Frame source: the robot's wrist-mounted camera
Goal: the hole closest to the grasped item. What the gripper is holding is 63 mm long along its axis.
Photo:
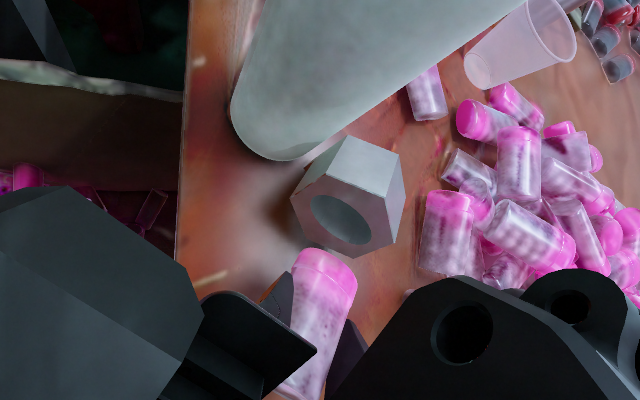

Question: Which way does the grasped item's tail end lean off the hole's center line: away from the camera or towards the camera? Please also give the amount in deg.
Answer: away, 3 deg
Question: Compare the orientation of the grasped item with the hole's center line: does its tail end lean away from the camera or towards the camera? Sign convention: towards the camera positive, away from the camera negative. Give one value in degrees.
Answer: -3
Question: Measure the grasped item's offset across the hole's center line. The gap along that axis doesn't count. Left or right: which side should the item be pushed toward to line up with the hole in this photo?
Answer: left
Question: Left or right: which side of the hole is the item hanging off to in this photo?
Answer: right
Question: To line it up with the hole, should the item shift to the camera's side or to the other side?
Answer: the camera's side
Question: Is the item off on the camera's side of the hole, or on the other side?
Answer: the other side
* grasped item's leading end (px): (331, 265)
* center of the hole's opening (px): (340, 220)
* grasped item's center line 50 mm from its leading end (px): (292, 357)
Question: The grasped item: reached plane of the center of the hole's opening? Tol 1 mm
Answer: no
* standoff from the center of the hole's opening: 19.3 mm
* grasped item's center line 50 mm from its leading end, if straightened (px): (294, 355)
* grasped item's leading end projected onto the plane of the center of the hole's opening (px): (341, 239)
